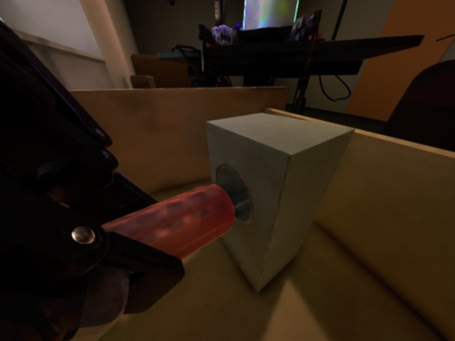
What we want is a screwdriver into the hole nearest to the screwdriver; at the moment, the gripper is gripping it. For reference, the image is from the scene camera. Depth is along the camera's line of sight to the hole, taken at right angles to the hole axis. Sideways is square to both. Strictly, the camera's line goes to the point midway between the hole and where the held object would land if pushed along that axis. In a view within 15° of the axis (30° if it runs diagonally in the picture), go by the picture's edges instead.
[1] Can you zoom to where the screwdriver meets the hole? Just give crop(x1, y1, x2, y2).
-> crop(110, 100, 290, 280)
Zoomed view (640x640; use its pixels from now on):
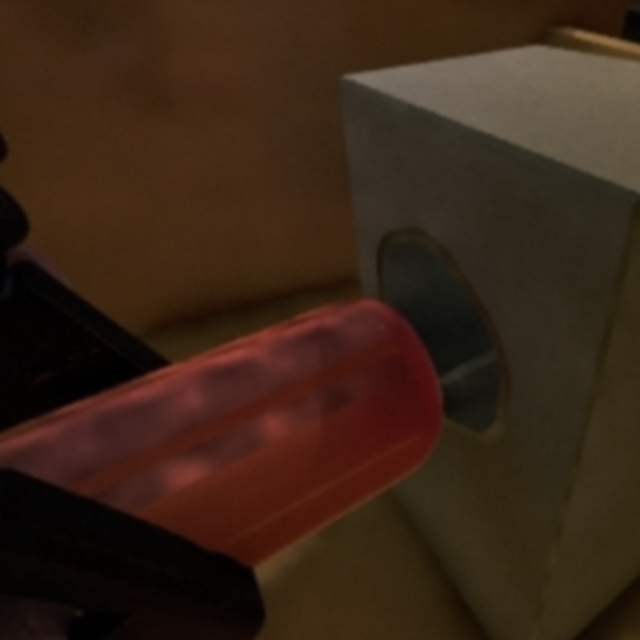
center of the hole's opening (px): [432, 335]
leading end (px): [416, 361]
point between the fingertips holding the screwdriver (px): [180, 532]
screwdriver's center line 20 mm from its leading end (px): [304, 417]
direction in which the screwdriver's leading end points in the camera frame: [0.84, -0.31, 0.43]
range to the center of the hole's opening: 8.2 cm
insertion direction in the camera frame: [0.84, -0.31, 0.45]
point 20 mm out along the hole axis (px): [321, 387]
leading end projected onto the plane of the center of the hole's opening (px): [433, 353]

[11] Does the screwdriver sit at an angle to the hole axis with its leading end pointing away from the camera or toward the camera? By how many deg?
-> toward, 1°

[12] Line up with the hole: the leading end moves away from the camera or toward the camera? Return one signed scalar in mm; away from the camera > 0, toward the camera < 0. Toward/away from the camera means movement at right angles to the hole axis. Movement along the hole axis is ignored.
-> -2.8

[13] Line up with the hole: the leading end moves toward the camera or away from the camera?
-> toward
